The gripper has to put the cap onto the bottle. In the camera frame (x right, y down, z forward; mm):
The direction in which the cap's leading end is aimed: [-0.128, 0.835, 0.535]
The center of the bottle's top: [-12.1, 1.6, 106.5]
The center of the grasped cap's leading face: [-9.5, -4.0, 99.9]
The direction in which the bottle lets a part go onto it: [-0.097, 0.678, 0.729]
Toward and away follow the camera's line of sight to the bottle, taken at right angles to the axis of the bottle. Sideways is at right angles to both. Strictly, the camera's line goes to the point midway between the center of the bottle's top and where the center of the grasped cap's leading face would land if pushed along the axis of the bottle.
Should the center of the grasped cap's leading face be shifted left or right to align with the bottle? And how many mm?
left, 1.7 mm
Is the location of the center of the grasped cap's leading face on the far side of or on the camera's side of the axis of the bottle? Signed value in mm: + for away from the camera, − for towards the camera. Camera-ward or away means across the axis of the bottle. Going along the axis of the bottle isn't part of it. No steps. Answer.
-0.5
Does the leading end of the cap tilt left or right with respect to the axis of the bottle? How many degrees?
left, 3°
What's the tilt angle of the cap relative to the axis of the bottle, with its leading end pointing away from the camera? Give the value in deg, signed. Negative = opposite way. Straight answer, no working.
-14
